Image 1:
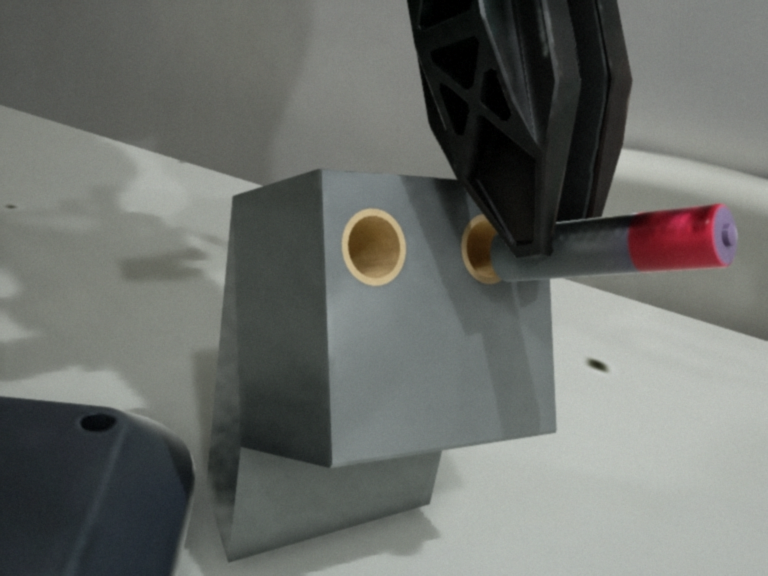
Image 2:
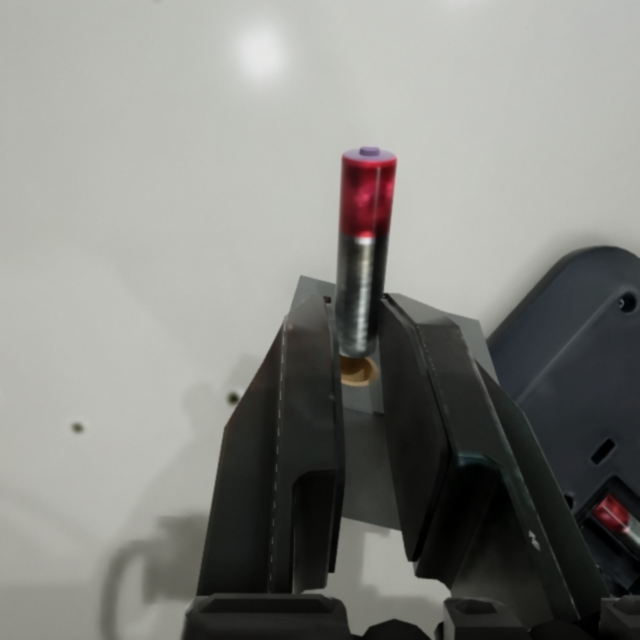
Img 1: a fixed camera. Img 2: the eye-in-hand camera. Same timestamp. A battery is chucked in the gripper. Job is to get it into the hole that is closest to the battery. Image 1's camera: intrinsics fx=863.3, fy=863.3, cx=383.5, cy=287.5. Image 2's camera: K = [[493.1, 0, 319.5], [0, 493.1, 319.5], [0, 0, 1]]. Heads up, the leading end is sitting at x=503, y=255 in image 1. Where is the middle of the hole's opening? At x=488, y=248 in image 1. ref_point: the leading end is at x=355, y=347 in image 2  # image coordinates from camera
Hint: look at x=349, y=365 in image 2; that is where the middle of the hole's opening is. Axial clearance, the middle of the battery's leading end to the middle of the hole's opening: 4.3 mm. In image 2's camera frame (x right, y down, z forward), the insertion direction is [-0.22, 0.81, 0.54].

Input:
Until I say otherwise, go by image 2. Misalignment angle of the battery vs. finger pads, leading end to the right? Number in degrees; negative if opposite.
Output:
0
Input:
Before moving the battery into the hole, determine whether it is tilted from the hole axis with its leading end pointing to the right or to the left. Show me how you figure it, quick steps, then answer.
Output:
Leading end at x=355, y=347
30 mm back along its center line: x=364, y=223
If it were straight, that would be at x=395, y=227
The difference has a component of 30.7 px to the left
At about 5.08 px/mm, that's 30.7 / 5.08 = 6.0 mm
Its back end leans asin(6.0 / 30) = 12° that way, so its leading end points to the right
=> Right
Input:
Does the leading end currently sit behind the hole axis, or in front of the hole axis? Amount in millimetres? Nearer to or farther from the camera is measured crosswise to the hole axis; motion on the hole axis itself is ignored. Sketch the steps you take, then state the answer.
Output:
Image 2: leading end at x=355, y=347, hole at x=349, y=365
Image 1: leading end at x=503, y=255, hole at x=488, y=248
Let g be the gap along the axis, d the offset away from image 2's camera, and s the offset to the right in image 2
s ≈ -0.1 mm
In image 2 it looks 4.4 mm out along the axis: 0.8 g + 0.59 d = 4.4
In image 1 it looks 1.6 mm across the axis (down is positive): 0.97 d - 0.24 s = 1.6
Solving: g = 4.3 mm, d = 1.6 mm
=> 1.6 mm behind
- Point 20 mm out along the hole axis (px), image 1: x=563, y=239
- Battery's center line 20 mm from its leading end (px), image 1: x=595, y=247
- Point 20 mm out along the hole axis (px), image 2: x=374, y=292
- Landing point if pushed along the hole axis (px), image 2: x=350, y=361
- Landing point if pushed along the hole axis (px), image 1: x=488, y=257
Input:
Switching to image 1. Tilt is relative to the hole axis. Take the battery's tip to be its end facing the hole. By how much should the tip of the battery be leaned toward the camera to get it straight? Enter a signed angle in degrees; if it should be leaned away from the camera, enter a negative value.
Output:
-12°
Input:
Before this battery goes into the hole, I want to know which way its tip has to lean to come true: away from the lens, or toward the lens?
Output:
Away from the lens
